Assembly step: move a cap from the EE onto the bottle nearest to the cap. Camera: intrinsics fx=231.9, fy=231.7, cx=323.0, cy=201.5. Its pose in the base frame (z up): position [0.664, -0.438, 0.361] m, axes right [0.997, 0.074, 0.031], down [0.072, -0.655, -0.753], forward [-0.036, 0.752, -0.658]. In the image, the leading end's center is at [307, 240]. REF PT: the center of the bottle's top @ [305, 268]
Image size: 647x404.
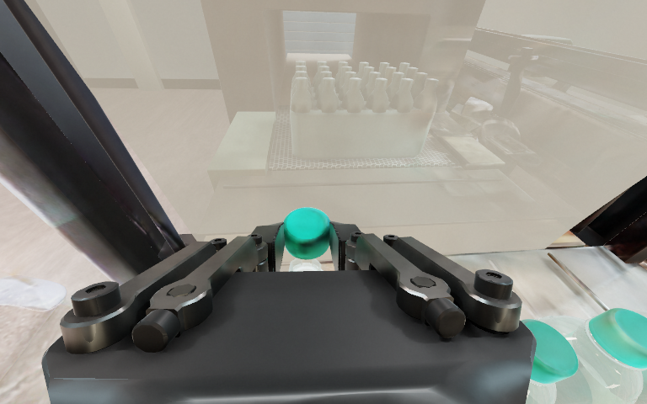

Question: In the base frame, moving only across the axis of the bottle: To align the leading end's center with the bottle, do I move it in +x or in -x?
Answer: -x
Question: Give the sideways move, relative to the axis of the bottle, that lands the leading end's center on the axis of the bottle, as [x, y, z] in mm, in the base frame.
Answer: [-1.7, -3.0, 0.0]
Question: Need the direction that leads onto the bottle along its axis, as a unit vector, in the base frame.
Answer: [0.00, 0.00, -1.00]
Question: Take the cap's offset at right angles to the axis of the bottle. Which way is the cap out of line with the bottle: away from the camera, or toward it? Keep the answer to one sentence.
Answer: It is out of line away from the camera.
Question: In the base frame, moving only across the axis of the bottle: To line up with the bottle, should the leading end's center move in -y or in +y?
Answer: -y
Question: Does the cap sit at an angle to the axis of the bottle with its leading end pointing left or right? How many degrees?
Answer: 0.5° left
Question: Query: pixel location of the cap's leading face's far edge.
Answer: [306, 223]
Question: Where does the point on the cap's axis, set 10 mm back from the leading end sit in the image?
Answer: [307, 230]
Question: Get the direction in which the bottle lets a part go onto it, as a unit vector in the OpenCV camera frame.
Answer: [-0.03, 0.75, 0.66]
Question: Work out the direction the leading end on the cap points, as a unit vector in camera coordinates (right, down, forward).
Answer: [-0.04, 0.73, 0.68]
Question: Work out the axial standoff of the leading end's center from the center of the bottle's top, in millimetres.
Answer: 29.4
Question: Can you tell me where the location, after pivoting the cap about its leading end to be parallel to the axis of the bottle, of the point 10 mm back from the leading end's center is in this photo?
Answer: [307, 230]
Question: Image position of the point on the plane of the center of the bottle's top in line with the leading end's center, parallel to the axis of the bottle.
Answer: [307, 265]
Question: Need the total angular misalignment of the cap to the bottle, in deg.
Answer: 1.9
